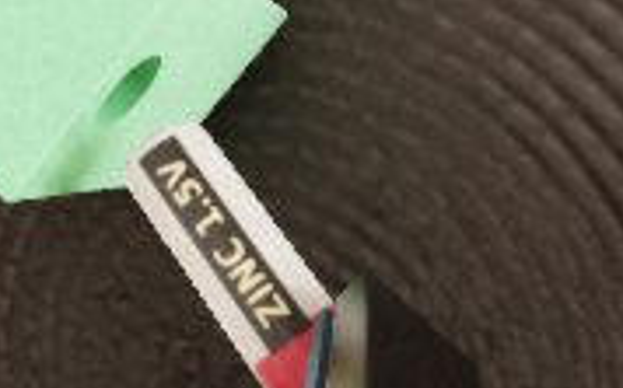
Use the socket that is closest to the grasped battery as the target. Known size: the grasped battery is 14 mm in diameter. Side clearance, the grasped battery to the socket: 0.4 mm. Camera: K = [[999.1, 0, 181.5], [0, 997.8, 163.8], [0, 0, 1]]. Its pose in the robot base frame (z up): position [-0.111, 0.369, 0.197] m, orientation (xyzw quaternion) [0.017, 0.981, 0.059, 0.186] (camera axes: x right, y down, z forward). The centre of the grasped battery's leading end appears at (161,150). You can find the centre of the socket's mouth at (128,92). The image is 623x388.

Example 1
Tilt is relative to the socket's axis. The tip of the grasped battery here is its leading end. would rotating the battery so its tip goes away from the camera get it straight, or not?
no
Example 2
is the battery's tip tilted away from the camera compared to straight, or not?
yes
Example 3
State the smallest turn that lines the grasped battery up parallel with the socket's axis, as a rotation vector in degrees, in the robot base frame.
[-12, -13, 6]
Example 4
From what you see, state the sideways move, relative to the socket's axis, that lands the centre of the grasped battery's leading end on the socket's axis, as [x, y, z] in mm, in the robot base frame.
[-1.7, -1.9, -2.4]
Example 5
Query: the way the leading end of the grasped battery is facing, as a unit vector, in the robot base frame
[0.64, -0.71, -0.30]
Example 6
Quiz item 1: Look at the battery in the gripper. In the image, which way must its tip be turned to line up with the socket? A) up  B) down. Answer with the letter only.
B
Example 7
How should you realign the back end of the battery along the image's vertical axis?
Tilt it up
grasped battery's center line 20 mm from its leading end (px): (234,254)
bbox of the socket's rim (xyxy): [93, 54, 161, 129]
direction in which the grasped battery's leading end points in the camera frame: [-0.52, -0.73, 0.44]
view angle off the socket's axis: 73.4°
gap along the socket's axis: 10.2 mm
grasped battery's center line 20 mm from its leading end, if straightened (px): (261,240)
